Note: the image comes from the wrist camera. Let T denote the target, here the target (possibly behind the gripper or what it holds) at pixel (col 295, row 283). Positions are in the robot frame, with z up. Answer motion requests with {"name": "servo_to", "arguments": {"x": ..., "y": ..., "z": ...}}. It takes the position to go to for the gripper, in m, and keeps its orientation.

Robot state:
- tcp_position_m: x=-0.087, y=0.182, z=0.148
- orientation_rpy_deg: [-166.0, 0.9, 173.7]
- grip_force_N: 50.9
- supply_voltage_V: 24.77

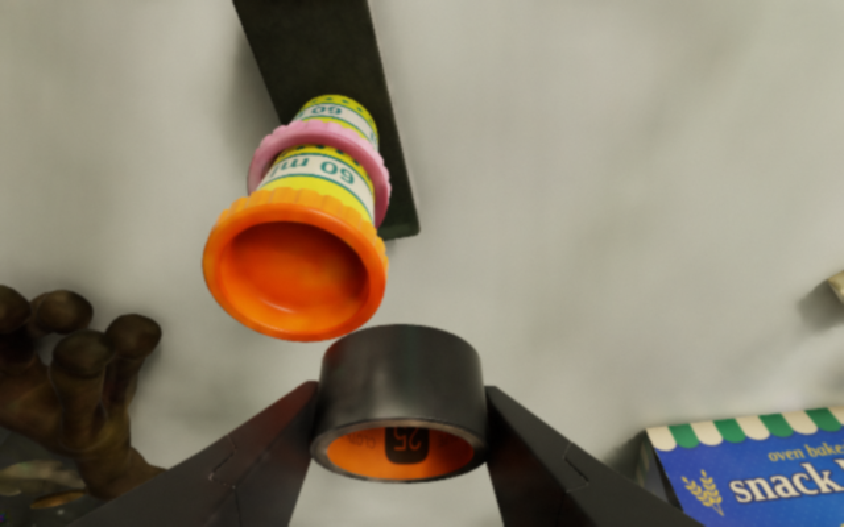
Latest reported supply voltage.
24.77 V

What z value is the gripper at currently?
0.148 m

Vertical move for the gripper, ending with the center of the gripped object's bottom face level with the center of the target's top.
{"name": "servo_to", "arguments": {"x": -0.087, "y": 0.182, "z": 0.138}}

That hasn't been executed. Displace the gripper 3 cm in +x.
{"name": "servo_to", "arguments": {"x": -0.057, "y": 0.182, "z": 0.148}}
